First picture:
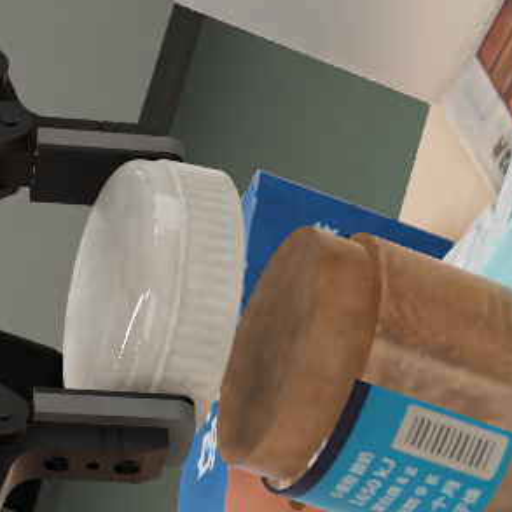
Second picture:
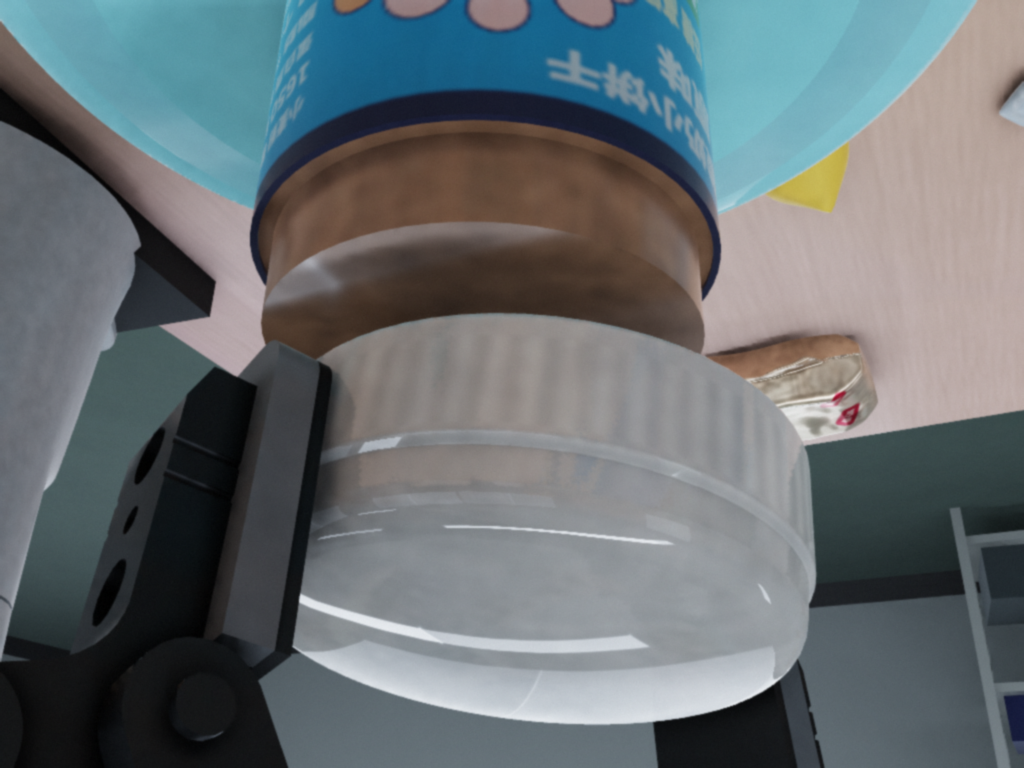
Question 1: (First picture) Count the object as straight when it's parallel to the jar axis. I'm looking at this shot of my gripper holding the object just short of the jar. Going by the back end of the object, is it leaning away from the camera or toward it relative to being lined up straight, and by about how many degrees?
Toward the camera, 4°
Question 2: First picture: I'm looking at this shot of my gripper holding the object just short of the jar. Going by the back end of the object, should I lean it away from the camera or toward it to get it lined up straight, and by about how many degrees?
Away from the camera, 4°
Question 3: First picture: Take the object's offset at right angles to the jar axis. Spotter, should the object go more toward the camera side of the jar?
Yes
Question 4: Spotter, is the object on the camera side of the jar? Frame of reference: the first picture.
No
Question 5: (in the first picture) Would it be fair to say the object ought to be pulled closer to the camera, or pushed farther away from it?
pulled
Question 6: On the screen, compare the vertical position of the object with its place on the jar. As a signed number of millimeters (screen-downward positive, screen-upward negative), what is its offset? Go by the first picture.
-2.0 mm
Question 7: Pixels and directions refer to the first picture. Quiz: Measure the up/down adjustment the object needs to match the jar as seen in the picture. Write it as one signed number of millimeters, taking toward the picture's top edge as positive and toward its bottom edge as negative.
-2.0 mm
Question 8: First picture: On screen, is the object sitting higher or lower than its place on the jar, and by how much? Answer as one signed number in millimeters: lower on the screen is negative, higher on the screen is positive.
+2.0 mm
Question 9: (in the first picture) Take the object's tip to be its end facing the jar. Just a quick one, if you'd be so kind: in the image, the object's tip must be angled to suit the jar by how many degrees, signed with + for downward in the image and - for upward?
+9°
